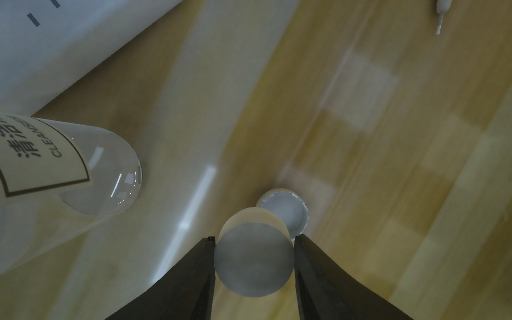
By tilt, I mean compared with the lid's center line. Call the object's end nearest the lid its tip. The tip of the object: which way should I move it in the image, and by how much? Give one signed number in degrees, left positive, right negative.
4.9°
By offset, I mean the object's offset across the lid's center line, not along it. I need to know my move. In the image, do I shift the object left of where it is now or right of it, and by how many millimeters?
Right of it, 18 mm
